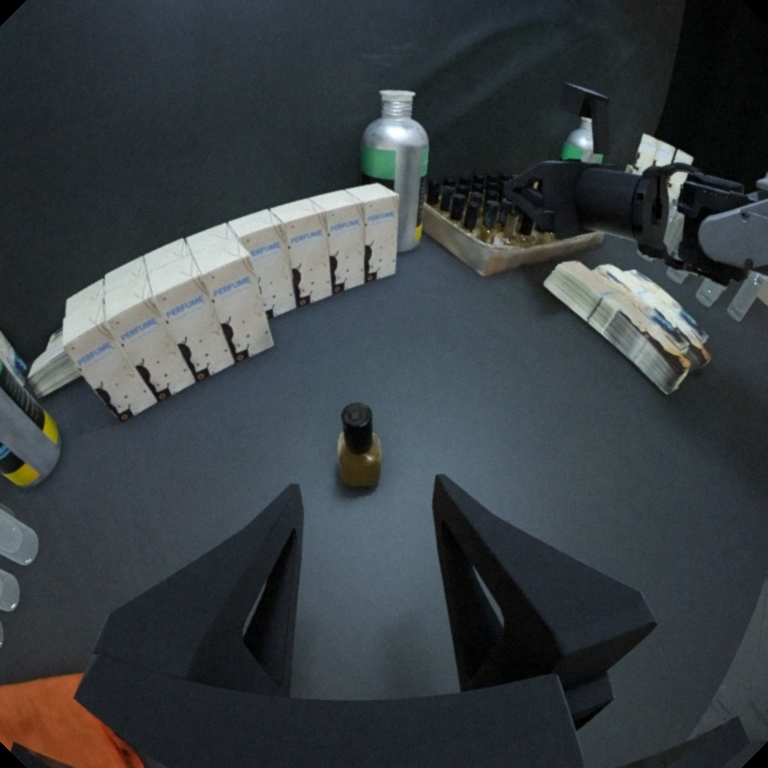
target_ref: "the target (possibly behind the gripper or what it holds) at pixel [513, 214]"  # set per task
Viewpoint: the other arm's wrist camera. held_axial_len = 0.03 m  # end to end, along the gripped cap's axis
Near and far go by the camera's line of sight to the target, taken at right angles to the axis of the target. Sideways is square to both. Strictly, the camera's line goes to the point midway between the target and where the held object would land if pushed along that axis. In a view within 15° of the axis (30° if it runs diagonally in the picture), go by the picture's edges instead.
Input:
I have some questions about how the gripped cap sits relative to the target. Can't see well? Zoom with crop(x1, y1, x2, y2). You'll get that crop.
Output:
crop(460, 140, 560, 240)
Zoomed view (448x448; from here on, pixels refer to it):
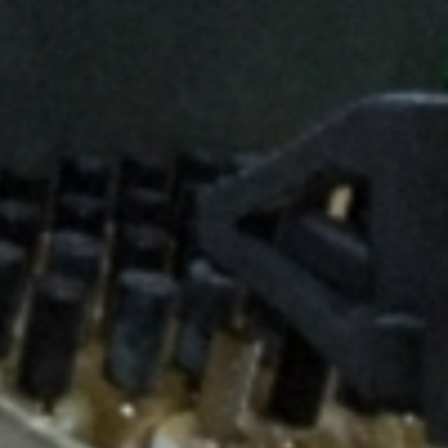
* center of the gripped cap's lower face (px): (237, 272)
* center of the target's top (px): (238, 334)
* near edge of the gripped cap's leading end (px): (235, 283)
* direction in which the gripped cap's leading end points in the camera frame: [-0.01, 0.60, 0.80]
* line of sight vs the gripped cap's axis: 69°
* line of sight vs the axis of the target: 69°
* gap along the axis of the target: 15.4 mm
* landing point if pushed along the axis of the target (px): (225, 327)

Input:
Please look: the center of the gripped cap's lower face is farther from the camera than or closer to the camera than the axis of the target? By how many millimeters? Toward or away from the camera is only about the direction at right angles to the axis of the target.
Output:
Hard to tell from this view: somewhere between 5.0 mm closer and 9.0 mm farther. A closer look or another angle would help.

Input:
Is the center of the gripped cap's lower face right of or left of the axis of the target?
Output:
left

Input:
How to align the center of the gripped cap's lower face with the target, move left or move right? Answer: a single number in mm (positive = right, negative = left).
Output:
3.5
